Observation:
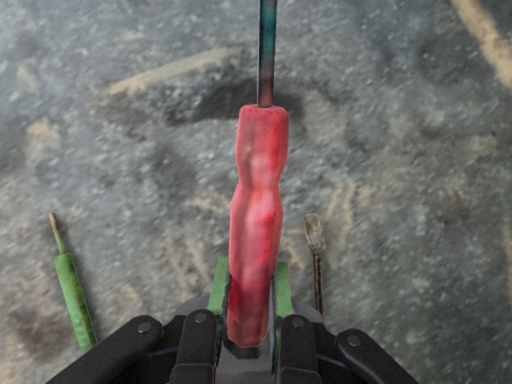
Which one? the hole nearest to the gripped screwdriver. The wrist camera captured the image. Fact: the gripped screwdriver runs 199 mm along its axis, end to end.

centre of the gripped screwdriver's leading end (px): [247, 331]
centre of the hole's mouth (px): [245, 336]
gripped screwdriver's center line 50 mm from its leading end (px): [251, 262]
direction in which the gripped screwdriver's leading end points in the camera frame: [-0.06, 0.90, 0.44]
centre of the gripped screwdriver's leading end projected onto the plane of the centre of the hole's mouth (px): [241, 351]
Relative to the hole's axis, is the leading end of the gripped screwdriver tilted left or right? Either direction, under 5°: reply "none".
right
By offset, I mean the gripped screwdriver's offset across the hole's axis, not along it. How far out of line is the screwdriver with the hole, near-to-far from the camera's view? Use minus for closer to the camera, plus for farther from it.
-10.3 mm
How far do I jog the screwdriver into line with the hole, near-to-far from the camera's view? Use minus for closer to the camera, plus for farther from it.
+10.3 mm
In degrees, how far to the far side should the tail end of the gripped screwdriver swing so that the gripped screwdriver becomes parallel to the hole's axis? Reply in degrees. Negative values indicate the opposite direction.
-2
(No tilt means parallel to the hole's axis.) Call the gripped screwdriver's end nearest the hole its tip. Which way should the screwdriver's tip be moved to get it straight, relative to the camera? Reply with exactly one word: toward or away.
away
